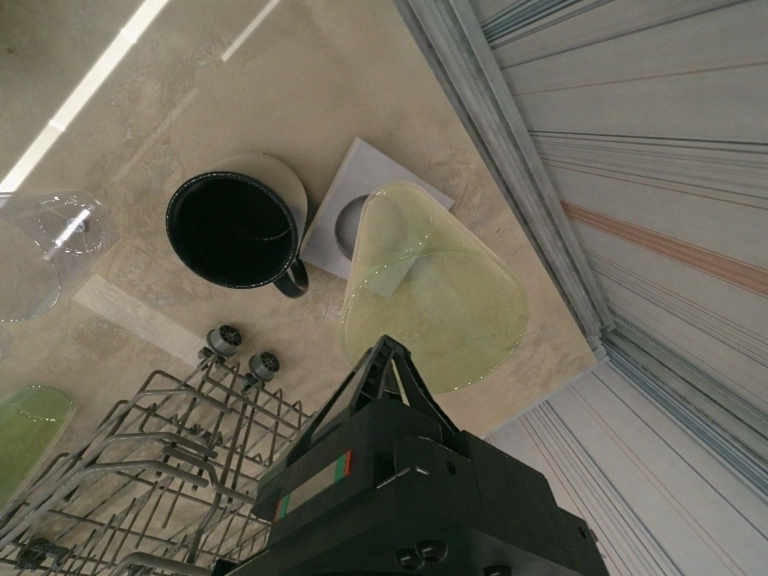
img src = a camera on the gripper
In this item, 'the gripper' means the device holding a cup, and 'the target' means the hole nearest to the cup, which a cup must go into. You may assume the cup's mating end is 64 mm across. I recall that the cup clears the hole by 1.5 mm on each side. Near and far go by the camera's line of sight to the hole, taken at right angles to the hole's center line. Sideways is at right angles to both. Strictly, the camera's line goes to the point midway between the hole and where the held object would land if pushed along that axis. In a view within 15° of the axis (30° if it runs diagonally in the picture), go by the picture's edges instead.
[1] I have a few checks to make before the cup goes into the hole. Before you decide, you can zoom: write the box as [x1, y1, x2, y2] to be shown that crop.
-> [280, 60, 590, 370]
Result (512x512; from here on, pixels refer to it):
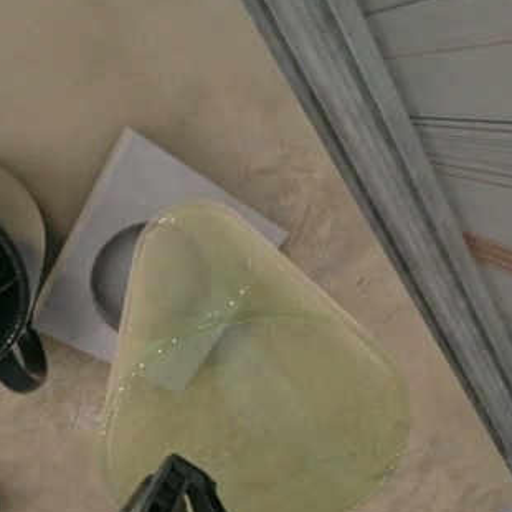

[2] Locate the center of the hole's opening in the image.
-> [152, 284]

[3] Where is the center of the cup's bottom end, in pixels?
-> [195, 262]

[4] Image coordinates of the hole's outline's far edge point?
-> [181, 332]

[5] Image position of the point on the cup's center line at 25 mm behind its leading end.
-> [201, 281]

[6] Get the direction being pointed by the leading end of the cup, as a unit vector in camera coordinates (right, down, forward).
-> [-0.07, -0.54, 0.84]

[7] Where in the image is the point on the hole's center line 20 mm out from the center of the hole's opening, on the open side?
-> [157, 297]

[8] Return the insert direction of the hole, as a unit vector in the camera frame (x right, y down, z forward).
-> [-0.17, -0.47, 0.86]

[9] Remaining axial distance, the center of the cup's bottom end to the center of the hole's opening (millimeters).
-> Unclear from this far: about 19 to 48 mm. A closer look would help.

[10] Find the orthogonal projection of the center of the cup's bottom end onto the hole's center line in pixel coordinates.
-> [158, 298]

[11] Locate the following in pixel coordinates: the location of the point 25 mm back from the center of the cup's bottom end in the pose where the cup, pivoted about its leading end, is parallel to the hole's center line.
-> [207, 277]

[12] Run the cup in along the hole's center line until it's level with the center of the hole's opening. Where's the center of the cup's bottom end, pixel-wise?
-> [186, 250]

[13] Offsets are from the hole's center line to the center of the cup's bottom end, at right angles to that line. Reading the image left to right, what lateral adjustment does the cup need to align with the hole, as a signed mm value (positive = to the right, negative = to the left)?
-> -25.0 mm

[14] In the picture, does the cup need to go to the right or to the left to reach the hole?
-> It needs to go to the left.

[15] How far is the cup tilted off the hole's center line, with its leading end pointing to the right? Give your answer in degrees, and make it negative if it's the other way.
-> 7

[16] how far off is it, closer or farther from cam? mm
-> closer, 6.3 mm

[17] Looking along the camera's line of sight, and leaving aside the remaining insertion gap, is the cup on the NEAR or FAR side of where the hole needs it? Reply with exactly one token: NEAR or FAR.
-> NEAR
